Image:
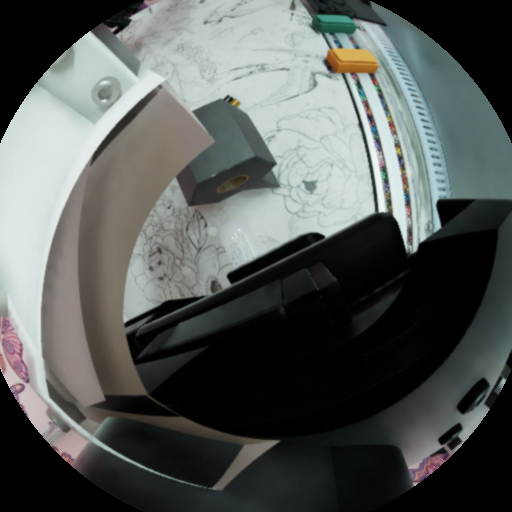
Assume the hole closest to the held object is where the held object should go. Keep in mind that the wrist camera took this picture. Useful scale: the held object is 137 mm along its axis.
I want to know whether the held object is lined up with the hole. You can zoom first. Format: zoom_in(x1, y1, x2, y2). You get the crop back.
zoom_in(150, 150, 270, 270)
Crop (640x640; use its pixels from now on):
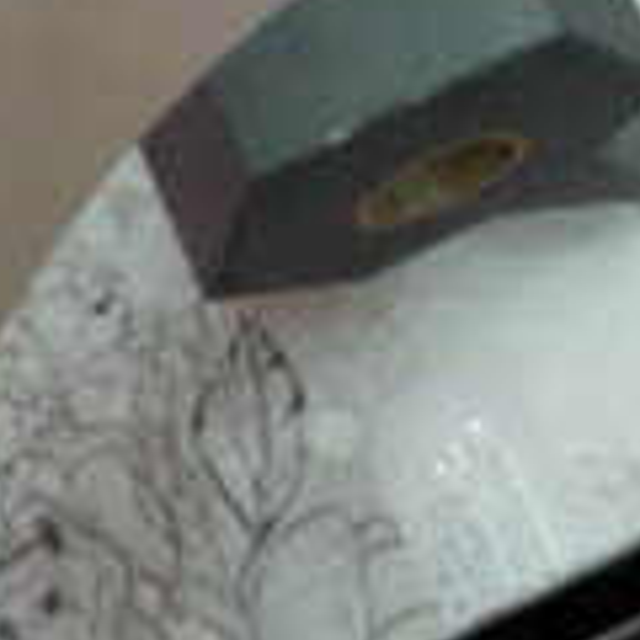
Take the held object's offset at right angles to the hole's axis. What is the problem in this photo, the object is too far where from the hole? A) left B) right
A
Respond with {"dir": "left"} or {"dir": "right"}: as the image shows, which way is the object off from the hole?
{"dir": "left"}
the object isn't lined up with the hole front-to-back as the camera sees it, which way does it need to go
back, away from the camera
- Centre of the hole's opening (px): (440, 182)
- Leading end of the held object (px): (423, 385)
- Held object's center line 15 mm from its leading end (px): (487, 510)
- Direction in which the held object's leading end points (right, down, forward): [-0.45, -0.89, -0.01]
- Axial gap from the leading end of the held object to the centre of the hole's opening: 22 mm
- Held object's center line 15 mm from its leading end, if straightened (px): (485, 512)
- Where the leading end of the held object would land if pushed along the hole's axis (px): (340, 211)
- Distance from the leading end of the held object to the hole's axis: 13 mm
